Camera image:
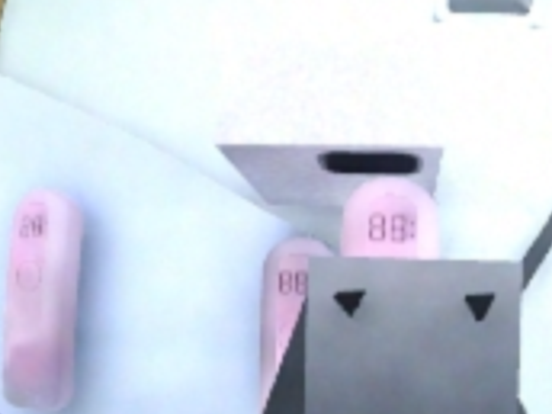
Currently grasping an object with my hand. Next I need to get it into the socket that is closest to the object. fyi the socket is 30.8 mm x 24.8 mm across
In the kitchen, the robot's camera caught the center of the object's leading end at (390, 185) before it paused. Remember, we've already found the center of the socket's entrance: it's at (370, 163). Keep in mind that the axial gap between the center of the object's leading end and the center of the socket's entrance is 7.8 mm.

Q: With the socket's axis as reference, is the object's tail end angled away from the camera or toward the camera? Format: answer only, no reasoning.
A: toward
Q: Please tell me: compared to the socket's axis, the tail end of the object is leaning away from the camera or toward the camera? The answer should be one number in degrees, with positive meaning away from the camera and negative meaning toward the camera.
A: -8
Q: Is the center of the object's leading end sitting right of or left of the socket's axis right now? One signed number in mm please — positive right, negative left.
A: 6.9
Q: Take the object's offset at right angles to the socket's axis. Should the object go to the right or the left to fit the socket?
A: It should go to the left.
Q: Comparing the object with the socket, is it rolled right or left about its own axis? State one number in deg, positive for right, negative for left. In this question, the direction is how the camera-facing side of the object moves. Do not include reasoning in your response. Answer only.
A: 5
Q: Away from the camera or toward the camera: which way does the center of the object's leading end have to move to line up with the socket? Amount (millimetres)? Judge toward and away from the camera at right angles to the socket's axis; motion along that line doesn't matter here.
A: Hard to tell from this view: somewhere between 2.0 mm toward and 14.0 mm away. I'd look again from closer, or from another side.
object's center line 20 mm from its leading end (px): (389, 244)
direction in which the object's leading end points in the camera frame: [0.02, -0.95, 0.30]
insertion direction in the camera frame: [0.02, -0.99, 0.17]
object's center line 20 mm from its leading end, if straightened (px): (389, 246)
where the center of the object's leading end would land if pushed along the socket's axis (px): (391, 162)
